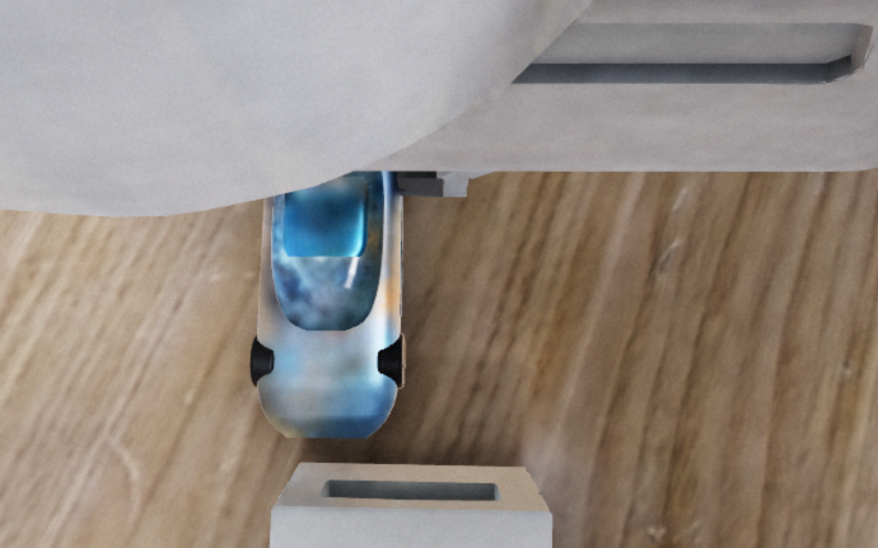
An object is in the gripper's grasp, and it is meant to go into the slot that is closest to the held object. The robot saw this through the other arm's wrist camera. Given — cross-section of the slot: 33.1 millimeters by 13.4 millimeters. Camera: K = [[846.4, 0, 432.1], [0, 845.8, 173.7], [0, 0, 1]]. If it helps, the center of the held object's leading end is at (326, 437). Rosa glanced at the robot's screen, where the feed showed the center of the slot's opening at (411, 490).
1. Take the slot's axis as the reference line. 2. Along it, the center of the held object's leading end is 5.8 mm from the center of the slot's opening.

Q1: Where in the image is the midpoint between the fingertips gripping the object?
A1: (336, 164)

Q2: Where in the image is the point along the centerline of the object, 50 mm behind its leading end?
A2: (334, 201)

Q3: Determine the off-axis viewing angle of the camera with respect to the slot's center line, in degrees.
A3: 76 deg

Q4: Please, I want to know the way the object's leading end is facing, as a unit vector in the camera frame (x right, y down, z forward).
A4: [0.00, 0.97, -0.24]

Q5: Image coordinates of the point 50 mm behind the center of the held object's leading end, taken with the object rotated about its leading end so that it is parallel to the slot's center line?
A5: (336, 197)

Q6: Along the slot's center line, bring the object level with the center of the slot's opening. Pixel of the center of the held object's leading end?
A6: (325, 467)

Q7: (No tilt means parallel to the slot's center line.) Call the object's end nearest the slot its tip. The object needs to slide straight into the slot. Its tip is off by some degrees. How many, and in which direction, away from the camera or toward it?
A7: 7 degrees, toward the camera.

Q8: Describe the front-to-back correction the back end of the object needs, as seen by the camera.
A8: Leaning toward the camera

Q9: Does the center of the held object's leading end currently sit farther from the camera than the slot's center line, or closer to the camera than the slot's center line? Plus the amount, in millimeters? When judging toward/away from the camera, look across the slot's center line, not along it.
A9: farther, 18.1 mm

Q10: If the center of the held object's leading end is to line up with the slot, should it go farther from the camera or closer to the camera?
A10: closer

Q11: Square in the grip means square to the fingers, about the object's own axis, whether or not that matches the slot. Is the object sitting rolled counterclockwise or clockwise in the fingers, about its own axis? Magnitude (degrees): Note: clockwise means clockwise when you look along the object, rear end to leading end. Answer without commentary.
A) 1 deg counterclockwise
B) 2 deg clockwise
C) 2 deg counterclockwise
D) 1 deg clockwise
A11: B

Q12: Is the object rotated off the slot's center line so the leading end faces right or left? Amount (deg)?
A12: right, 1 deg

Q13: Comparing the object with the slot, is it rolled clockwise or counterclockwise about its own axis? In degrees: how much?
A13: clockwise, 3 deg

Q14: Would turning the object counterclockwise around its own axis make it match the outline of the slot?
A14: yes

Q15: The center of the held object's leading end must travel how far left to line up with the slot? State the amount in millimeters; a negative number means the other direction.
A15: -16.8

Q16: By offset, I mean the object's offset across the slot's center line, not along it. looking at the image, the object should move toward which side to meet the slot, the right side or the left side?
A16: the right side

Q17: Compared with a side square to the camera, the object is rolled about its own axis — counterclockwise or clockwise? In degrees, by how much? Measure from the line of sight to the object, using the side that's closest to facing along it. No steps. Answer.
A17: clockwise, 9 deg

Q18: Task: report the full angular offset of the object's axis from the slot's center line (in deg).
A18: 7 deg
